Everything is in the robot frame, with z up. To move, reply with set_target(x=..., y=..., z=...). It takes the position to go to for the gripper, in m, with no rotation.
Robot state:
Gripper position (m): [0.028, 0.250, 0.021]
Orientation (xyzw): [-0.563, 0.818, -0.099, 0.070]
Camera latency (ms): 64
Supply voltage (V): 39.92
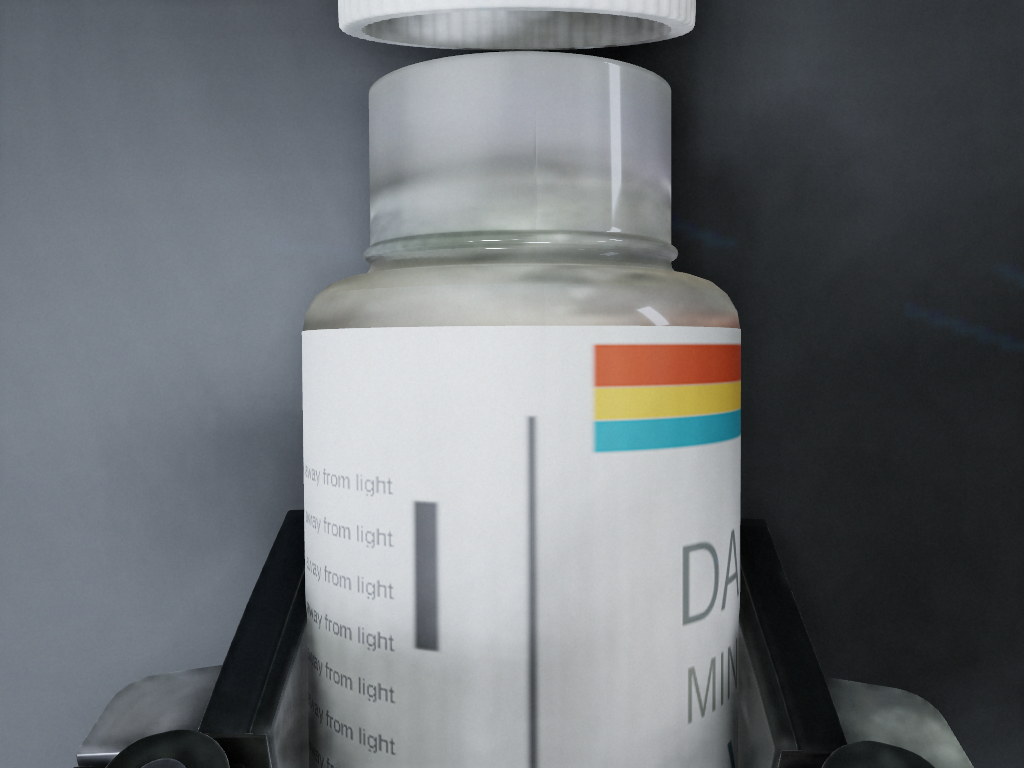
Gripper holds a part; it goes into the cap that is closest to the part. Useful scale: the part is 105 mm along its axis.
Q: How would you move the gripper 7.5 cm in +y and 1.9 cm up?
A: set_target(x=0.028, y=0.325, z=0.040)
